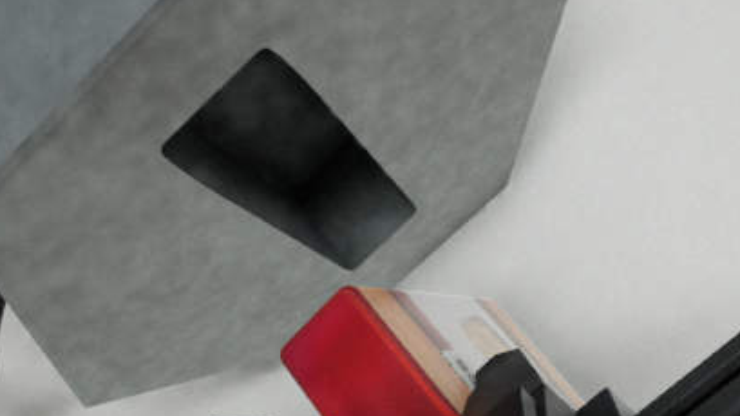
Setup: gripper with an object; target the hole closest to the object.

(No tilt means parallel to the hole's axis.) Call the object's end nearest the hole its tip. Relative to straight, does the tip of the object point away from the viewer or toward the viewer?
toward
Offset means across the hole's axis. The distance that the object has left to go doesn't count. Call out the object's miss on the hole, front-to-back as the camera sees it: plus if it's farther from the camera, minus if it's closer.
+15 mm
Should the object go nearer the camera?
Yes
